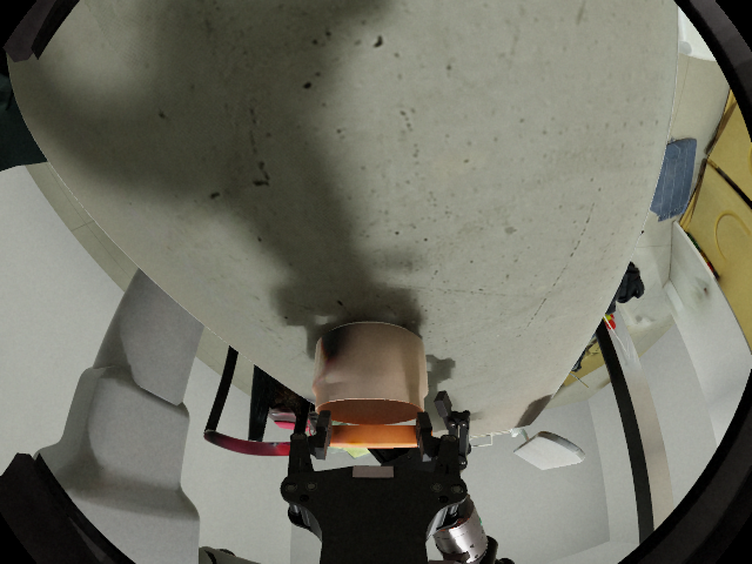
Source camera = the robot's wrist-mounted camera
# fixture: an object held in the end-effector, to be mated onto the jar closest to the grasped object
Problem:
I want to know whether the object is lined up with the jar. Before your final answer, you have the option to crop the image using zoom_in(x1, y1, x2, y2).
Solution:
zoom_in(270, 290, 510, 530)
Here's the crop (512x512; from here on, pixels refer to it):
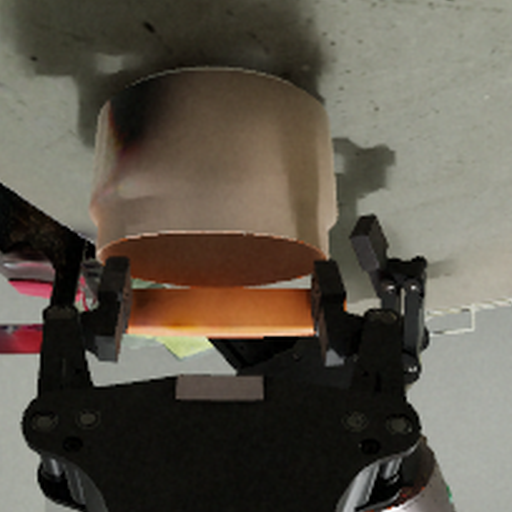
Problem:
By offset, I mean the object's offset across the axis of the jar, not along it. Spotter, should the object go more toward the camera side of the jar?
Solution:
Yes
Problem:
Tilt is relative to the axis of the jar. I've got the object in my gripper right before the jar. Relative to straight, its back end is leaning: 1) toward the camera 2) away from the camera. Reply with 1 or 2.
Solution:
2
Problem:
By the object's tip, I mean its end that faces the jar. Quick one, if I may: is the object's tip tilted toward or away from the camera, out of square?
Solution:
Toward
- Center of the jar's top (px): x=212, y=264
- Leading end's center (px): x=223, y=298
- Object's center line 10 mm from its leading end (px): x=223, y=324
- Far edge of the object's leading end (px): x=222, y=306
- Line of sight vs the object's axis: 86 degrees
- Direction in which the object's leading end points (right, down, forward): [0.00, -0.84, 0.54]
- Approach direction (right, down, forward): [0.00, -0.77, 0.63]
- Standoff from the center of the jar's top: 10.2 mm
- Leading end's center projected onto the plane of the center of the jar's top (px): x=223, y=272
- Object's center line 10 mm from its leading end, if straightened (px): x=223, y=324
